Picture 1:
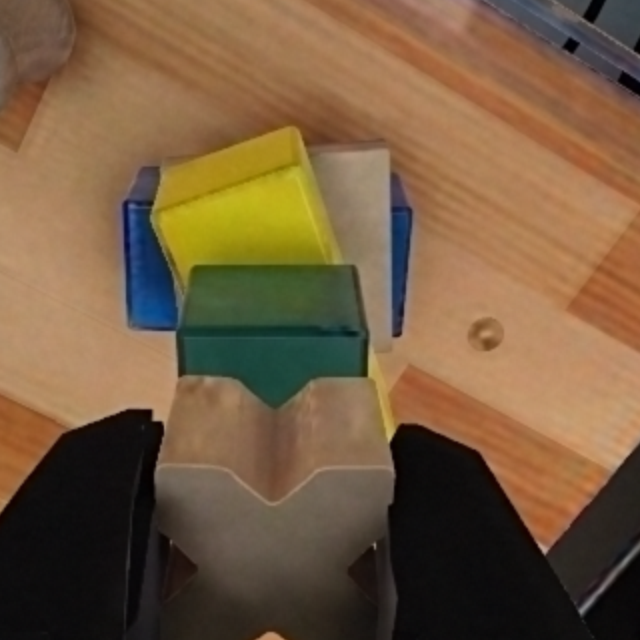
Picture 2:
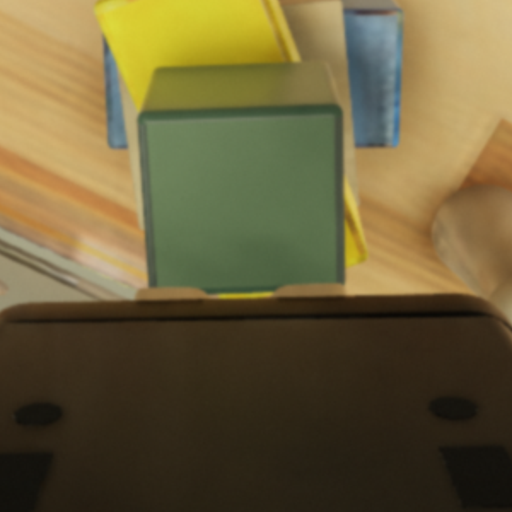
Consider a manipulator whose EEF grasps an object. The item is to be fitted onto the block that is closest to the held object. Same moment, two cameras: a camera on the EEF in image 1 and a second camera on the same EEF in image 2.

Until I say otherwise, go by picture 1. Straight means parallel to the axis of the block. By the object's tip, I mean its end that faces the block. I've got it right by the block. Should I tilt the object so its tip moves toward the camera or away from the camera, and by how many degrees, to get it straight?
Tip toward the camera, 4.4°

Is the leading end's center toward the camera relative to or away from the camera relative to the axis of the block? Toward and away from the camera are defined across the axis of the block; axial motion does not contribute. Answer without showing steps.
Toward

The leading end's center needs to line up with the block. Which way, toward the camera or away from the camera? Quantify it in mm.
9.7 mm away

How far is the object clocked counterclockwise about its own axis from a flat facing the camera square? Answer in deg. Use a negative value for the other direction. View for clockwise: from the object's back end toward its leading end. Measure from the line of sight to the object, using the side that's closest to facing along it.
0.3
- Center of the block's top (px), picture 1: (272, 415)
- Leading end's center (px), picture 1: (274, 465)
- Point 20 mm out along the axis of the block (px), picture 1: (271, 482)
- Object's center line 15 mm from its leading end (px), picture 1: (272, 524)
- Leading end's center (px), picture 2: (242, 374)
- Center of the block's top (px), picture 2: (243, 205)
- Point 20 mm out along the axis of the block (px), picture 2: (243, 260)
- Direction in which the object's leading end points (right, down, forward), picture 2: [-0.01, -0.36, 0.93]
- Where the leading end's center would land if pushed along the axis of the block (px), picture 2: (243, 267)
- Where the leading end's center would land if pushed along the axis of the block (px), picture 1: (275, 359)

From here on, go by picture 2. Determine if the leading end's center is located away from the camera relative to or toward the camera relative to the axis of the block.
Away

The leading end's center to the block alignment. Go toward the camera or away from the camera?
Toward
